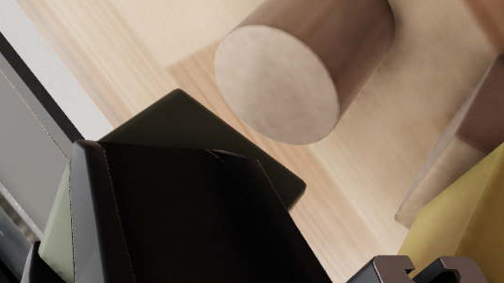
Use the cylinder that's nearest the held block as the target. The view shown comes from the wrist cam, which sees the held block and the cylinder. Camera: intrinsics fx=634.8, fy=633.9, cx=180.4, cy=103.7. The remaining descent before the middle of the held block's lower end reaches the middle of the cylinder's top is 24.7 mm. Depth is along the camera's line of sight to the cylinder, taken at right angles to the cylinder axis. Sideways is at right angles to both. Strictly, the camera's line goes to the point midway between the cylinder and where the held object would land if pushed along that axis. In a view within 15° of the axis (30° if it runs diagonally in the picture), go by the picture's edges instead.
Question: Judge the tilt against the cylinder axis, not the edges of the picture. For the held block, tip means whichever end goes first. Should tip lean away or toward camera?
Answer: toward
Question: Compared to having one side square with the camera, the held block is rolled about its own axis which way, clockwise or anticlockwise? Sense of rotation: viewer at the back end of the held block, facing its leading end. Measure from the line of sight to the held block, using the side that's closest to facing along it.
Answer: Anticlockwise
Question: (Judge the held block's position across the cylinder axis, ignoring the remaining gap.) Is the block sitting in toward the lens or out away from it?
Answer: out
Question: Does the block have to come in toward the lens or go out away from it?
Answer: in
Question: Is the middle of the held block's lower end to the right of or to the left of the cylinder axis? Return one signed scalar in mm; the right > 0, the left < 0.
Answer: 3
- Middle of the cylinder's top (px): [272, 88]
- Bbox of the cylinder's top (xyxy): [213, 25, 339, 146]
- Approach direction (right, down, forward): [0.58, -0.56, 0.59]
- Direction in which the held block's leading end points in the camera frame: [0.54, -0.40, 0.74]
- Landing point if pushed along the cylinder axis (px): [280, 106]
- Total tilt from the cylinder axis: 13°
